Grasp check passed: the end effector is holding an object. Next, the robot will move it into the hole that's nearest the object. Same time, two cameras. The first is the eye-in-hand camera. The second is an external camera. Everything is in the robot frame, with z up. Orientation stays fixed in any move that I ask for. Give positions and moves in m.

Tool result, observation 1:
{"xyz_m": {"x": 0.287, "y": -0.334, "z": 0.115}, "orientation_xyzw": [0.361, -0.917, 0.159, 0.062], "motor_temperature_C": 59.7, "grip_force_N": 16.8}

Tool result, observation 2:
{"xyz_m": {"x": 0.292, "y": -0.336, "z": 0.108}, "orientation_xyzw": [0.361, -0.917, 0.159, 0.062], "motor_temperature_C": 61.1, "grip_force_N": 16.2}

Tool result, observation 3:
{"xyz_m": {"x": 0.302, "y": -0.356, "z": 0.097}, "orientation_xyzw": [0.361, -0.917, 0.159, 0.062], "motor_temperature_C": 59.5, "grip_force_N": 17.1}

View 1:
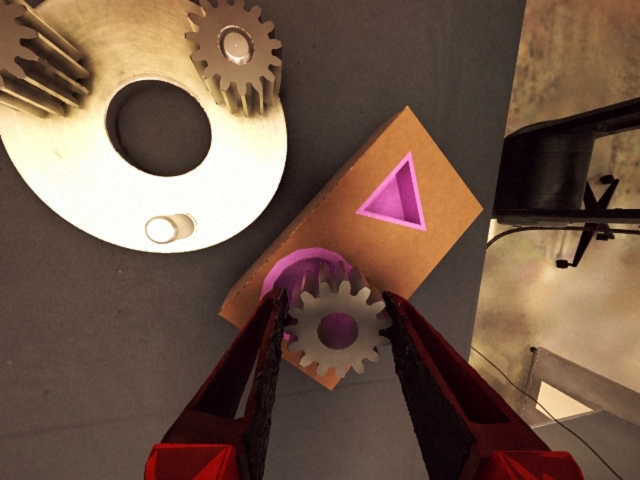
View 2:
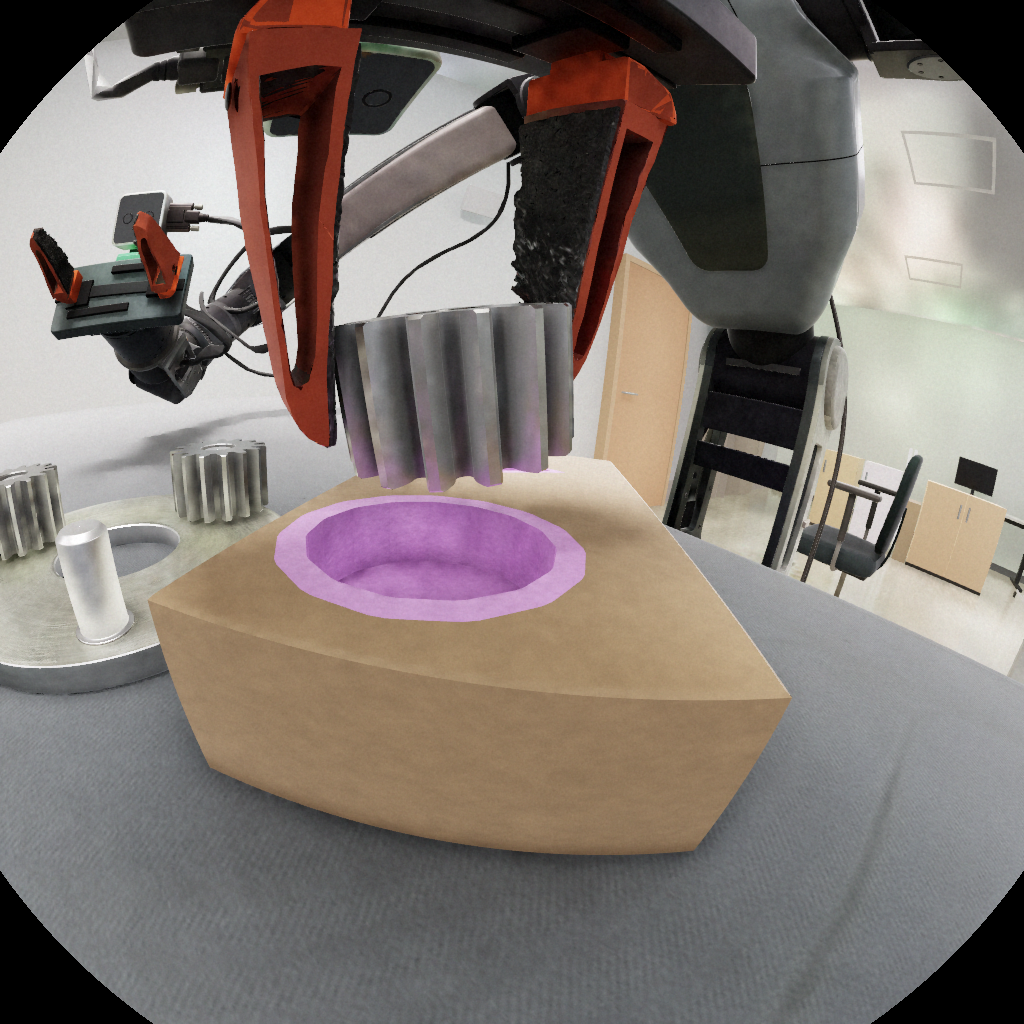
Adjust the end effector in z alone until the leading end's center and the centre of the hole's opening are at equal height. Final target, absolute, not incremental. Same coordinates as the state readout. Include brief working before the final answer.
Now at {"x": 0.302, "y": -0.356, "z": 0.097}
Move by {"x": 0.000, "y": 0.000, "z": -0.016}
x: 0.302 + 0.000 = 0.302
y: -0.356 + 0.000 = -0.356
z: 0.097 - 0.016 = 0.081
Answer: {"x": 0.302, "y": -0.356, "z": 0.081}
